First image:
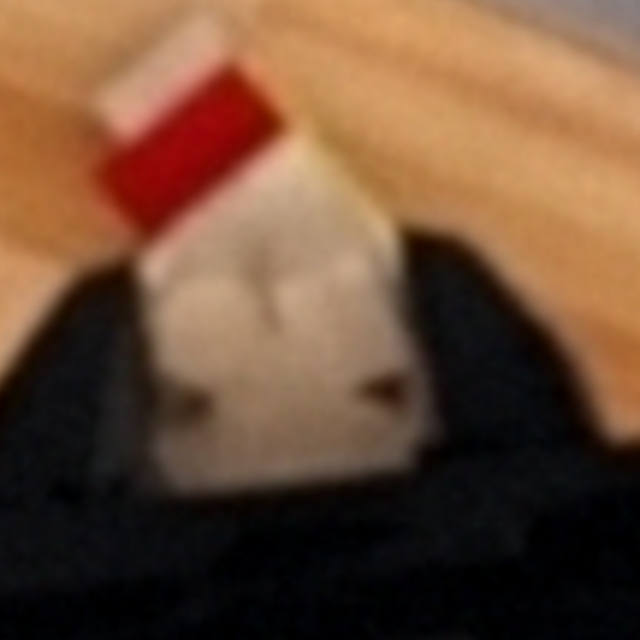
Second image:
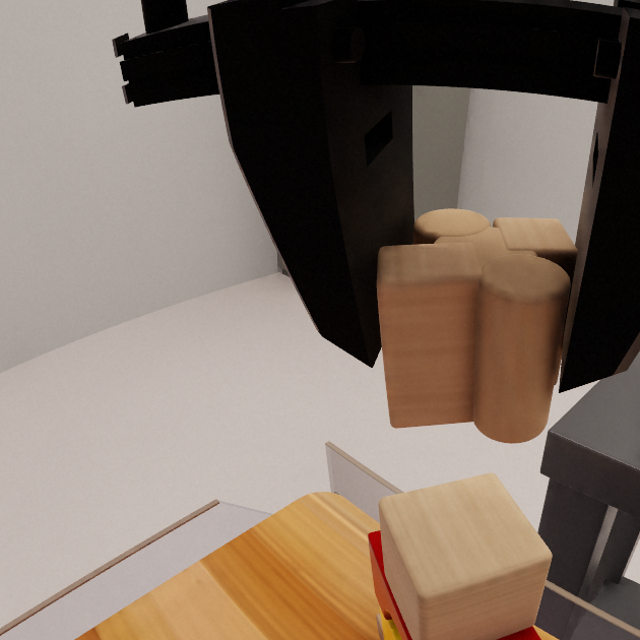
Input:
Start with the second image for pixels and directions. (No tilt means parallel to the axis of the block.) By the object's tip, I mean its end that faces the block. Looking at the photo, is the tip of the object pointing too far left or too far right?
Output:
It's pointing too far right.

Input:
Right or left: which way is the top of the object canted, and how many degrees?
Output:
Left, 3 degrees

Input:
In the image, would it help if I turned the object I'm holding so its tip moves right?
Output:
No

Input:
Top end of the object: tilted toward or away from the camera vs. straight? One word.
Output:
toward

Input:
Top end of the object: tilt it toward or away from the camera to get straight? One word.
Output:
away
